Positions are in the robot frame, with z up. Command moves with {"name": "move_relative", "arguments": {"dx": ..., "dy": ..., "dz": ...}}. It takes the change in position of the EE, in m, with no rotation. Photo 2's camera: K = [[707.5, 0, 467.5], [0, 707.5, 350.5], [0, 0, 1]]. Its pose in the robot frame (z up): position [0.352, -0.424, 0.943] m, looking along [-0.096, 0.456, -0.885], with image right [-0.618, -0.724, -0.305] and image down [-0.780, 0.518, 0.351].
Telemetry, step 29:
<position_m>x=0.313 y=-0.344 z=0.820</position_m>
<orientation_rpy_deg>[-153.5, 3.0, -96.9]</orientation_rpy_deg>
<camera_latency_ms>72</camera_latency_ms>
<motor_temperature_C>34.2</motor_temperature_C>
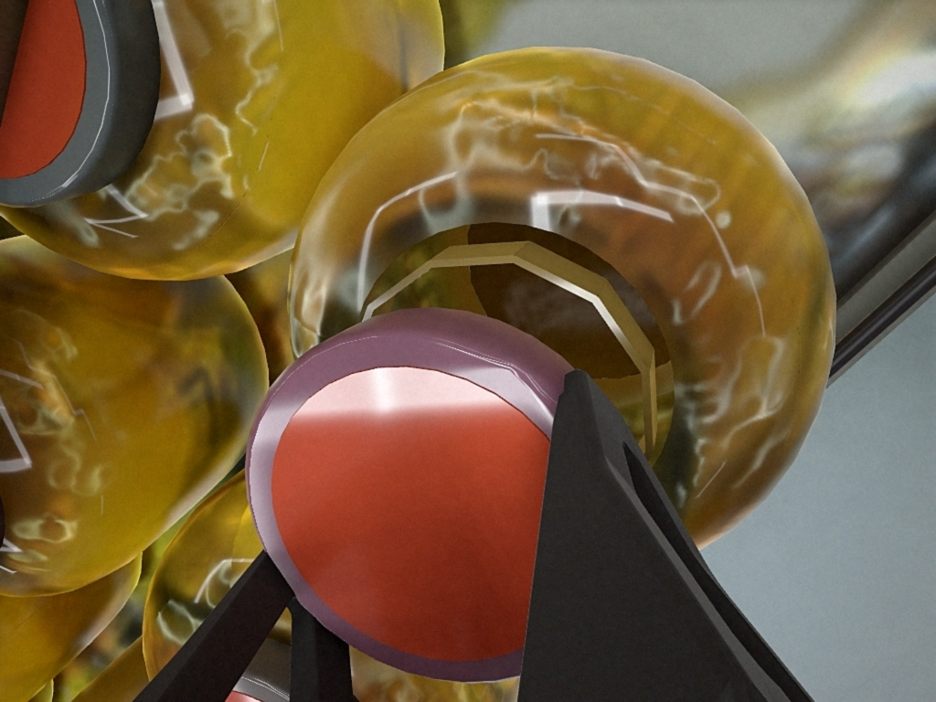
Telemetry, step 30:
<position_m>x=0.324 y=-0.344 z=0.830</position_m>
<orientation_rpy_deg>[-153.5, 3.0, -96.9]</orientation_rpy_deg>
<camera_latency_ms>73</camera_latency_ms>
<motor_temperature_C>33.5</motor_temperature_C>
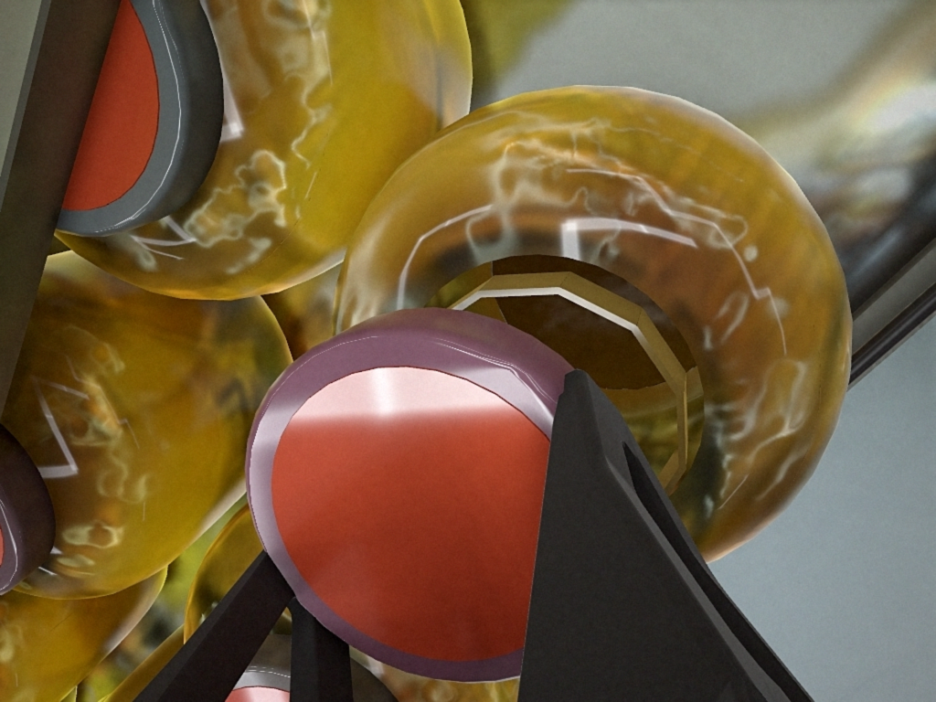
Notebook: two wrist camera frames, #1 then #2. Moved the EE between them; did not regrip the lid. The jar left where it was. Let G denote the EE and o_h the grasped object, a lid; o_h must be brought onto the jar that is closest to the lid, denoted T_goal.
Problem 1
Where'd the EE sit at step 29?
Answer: x=0.313 y=-0.344 z=0.820
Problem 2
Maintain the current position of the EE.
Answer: {"name": "move_relative", "arguments": {"dx": 0.000, "dy": 0.000, "dz": 0.000}}
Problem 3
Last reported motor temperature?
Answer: 33.5 C
